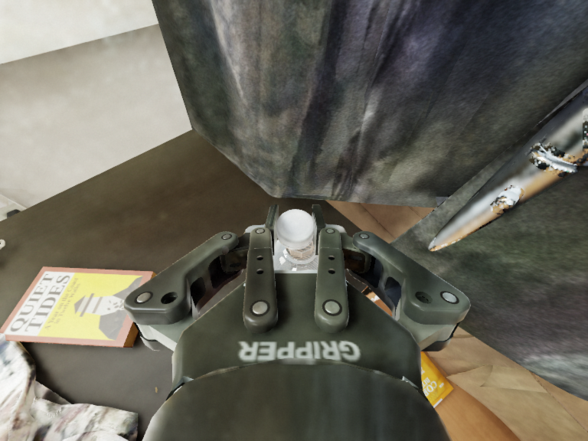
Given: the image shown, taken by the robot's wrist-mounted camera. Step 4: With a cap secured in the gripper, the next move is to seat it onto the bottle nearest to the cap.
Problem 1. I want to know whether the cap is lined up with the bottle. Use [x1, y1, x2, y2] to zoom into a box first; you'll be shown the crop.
[240, 180, 340, 280]
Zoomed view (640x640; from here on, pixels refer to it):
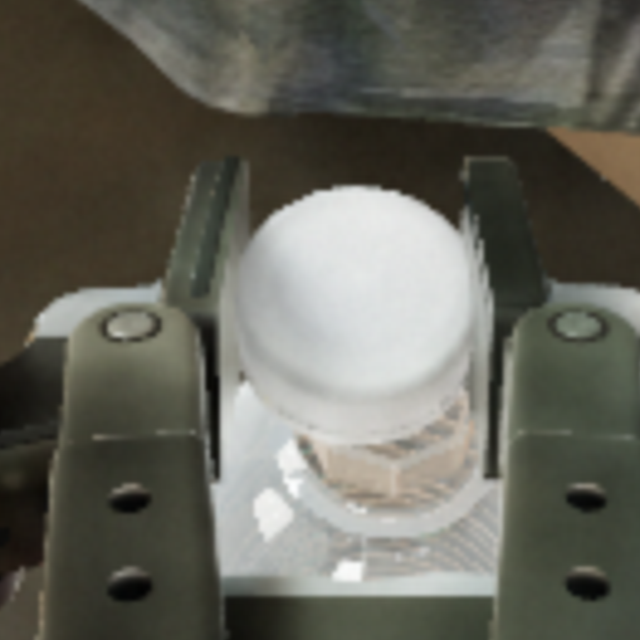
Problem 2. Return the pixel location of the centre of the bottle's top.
(389, 383)
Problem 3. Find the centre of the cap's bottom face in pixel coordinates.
(356, 337)
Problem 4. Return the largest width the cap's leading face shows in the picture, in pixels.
238
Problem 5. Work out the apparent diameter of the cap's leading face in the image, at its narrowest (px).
208
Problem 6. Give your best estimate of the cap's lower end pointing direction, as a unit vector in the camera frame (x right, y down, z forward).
[-0.01, 0.53, 0.85]
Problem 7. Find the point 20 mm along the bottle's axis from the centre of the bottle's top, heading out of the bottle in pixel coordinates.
(392, 304)
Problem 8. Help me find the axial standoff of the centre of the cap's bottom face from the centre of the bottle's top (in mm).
7.9
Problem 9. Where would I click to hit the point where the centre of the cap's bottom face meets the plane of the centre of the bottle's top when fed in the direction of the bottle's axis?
(356, 367)
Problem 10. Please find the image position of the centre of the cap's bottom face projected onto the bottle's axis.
(390, 354)
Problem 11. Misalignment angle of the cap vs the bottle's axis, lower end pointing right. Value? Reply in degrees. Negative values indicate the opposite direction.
-1.0
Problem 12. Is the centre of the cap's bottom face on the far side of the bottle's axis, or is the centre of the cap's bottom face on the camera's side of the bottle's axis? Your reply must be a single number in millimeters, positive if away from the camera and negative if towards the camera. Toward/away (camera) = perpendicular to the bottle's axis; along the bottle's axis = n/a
2.3
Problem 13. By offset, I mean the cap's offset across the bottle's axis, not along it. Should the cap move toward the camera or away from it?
toward
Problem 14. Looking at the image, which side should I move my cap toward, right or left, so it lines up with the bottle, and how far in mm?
Right, 4.1 mm
